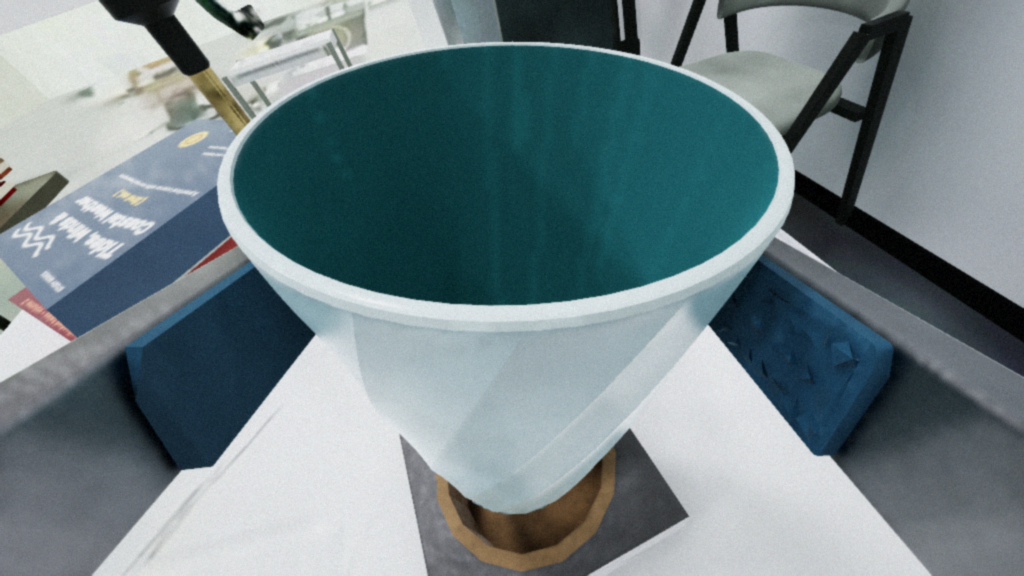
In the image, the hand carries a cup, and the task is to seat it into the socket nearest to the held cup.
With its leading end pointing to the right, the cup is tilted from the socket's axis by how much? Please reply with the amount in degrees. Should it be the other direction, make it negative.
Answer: -12.6

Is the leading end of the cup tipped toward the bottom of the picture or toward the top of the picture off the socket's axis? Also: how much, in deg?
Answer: Down, 1.6°

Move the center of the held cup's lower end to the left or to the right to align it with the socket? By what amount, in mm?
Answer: Left, 0.8 mm

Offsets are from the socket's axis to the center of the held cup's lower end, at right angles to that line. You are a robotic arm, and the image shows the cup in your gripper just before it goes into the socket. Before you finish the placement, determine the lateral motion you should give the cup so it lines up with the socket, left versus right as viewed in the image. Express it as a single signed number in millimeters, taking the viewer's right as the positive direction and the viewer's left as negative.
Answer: -0.8 mm

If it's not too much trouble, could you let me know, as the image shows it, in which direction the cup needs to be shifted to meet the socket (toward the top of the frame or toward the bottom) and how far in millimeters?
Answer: Toward the bottom of the frame, 3.6 mm

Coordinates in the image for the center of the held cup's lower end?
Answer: (513,432)

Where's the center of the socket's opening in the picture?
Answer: (521,457)

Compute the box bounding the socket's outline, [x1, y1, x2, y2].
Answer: [447, 385, 602, 551]

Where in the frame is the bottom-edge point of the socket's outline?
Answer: (523,554)

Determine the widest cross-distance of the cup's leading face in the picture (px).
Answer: 146 px

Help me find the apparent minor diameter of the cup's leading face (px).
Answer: 144 px

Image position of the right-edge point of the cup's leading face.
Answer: (585,432)

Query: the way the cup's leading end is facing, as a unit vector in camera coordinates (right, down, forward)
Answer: [0.01, 0.68, 0.73]

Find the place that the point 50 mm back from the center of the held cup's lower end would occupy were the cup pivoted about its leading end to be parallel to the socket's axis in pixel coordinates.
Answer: (476,373)

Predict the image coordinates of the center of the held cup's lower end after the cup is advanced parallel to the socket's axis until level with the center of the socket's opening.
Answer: (523,449)

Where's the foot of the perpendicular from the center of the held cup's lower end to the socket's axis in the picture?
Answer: (511,441)
